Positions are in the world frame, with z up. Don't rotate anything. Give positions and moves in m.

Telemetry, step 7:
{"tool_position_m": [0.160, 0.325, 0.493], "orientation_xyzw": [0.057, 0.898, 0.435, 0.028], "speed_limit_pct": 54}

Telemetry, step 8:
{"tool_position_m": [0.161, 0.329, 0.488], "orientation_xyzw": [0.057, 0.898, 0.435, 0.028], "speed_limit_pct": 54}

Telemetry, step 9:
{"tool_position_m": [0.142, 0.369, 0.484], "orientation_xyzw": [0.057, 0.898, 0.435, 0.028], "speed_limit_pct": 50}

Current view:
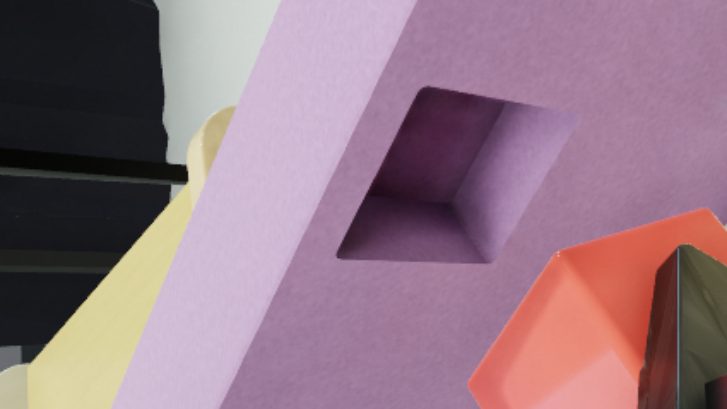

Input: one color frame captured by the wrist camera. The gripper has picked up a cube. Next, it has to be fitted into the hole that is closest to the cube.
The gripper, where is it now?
[0.142, 0.369, 0.484]
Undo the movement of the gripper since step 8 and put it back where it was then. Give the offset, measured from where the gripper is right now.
[0.019, -0.040, 0.004]
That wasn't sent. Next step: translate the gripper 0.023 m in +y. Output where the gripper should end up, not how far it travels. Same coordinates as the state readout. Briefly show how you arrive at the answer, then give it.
Now at [0.142, 0.369, 0.484]
Move by [0.000, 0.023, 0.000]
x: 0.142 + 0.000 = 0.142
y: 0.369 + 0.023 = 0.392
z: 0.484 + 0.000 = 0.484
=> [0.142, 0.392, 0.484]
